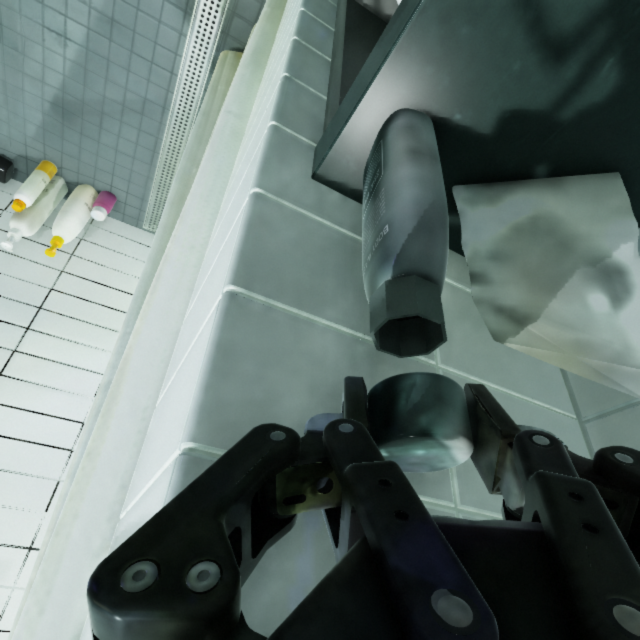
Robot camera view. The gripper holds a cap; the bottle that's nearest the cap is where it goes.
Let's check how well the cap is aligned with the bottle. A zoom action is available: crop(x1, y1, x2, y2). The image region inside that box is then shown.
crop(300, 290, 520, 510)
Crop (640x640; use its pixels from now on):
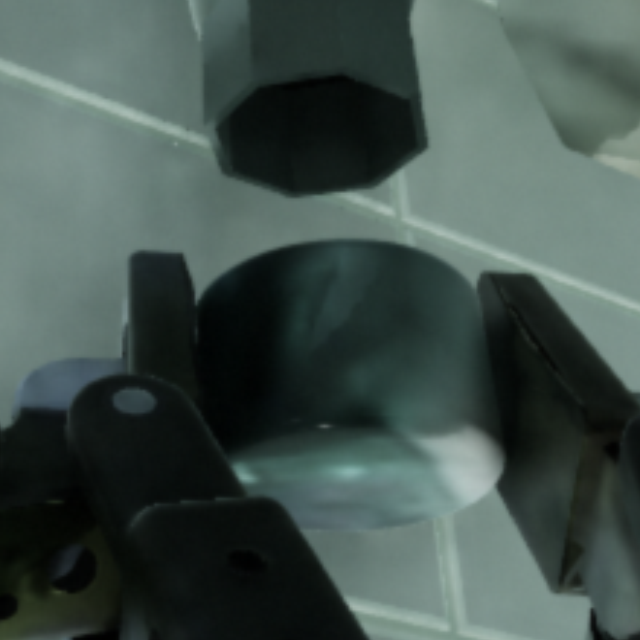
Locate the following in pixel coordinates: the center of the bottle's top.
[317, 137]
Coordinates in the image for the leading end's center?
[332, 304]
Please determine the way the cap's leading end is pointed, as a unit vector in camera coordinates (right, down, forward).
[0.05, -0.79, 0.61]
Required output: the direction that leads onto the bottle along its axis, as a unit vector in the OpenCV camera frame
[0.06, -0.79, 0.61]
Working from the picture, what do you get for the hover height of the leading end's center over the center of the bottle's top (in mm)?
24.5 mm
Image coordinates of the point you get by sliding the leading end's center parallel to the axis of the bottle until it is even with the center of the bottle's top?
[318, 148]
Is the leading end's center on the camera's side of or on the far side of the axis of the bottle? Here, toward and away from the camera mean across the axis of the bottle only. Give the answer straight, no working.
Far side
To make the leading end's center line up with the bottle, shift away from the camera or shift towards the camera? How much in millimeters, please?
Towards, 2.5 mm
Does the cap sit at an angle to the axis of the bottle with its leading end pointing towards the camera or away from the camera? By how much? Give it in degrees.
Away, 0.2 degrees
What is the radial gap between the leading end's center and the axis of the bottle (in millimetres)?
2.5 mm
